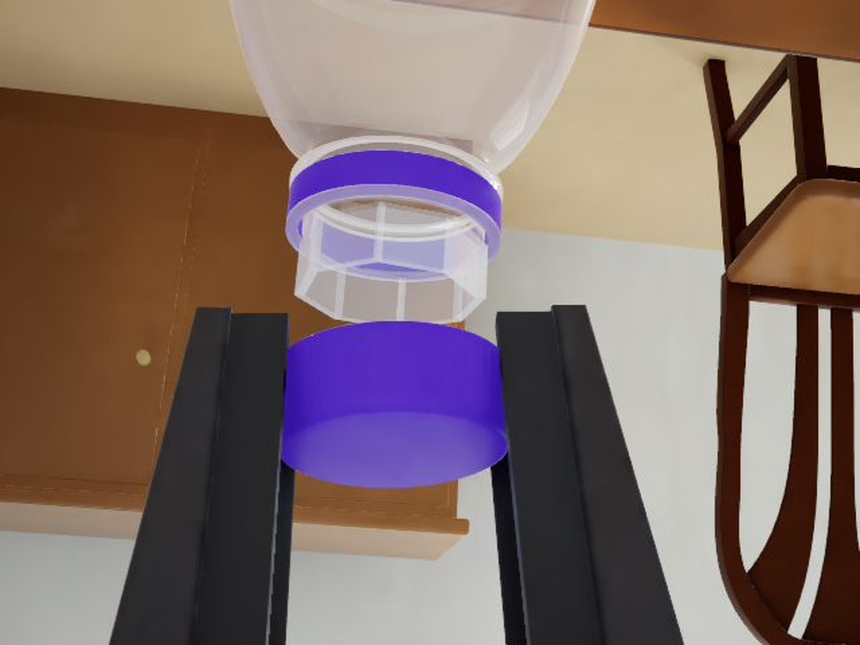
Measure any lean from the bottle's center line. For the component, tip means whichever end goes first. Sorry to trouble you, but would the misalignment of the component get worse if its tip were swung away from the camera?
Yes
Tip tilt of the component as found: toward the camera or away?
As found, the tip is tilted 8° away from the camera.
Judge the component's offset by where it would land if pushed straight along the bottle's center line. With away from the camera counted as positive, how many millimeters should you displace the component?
-0.9 mm
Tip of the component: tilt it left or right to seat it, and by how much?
Right by 4°
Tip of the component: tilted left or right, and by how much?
Left by 4°
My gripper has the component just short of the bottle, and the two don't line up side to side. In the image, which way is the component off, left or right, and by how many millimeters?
Right, 1.2 mm
